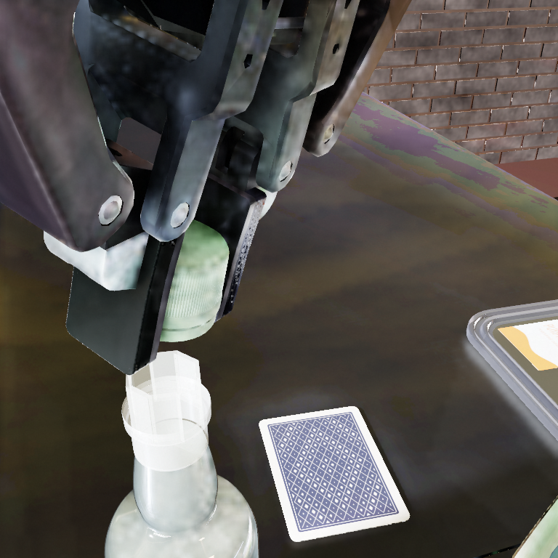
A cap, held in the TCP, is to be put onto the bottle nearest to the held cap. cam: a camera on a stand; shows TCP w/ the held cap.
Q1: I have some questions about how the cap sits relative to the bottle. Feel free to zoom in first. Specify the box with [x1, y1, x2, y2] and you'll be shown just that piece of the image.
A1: [80, 240, 270, 430]
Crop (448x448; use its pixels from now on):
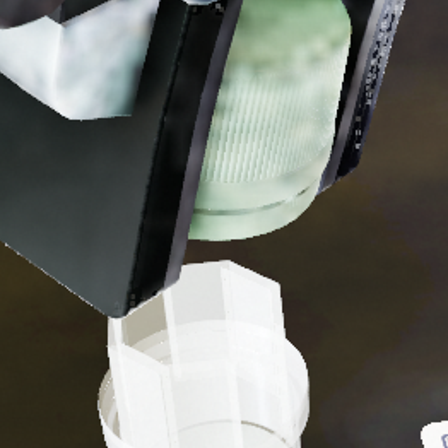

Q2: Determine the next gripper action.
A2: Tilt the cap's upper end 12° left and 5° to the far side, pivoting on its leading end. Shift the cap 2.3 mm left and 3.2 mm to the far side. Then guide it straight on.

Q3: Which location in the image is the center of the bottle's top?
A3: (195, 314)

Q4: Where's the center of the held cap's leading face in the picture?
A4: (200, 164)

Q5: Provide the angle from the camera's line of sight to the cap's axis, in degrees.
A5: 53

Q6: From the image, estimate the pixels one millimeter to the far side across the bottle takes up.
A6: 5.5

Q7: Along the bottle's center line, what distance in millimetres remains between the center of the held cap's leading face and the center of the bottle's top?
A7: 21.9 mm

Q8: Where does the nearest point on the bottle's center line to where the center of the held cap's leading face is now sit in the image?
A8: (176, 150)

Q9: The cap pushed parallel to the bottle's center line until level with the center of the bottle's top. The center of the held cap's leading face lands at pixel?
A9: (218, 329)
